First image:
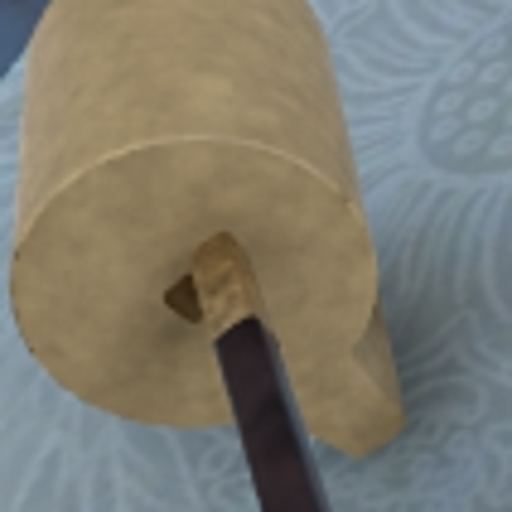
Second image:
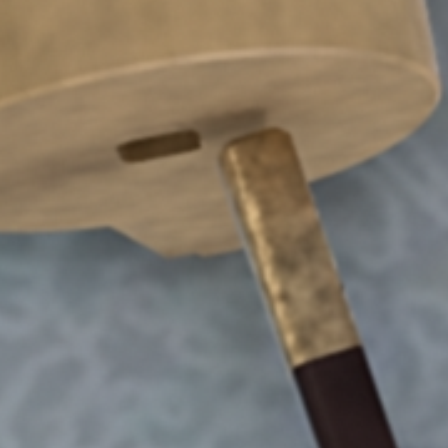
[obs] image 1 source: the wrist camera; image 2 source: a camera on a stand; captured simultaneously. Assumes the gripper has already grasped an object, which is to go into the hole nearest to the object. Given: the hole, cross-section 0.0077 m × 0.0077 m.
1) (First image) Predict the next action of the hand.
Swing the object's tail end 6° left and 6° away from the camera, pivoting on its leading end. Twist it 8° counterclockwise, as seen from its tail end. Move the object 3.7 mm left and 8.9 mm away from the camera. Then push it straight in.
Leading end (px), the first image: [218, 255]
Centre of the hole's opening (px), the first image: [195, 297]
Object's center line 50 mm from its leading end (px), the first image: [289, 485]
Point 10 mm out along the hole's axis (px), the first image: [198, 343]
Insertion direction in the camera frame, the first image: [-0.07, -0.73, 0.68]
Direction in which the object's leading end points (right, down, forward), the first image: [-0.17, -0.64, 0.75]
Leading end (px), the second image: [250, 141]
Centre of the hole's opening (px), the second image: [159, 146]
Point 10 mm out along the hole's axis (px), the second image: [178, 250]
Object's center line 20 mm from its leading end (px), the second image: [320, 344]
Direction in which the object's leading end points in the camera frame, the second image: [-0.31, -0.92, 0.24]
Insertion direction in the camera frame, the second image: [-0.17, -0.96, 0.22]
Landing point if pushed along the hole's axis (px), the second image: [245, 115]
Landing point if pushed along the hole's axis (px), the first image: [217, 244]
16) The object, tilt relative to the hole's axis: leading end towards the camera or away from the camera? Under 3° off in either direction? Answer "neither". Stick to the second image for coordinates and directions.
neither
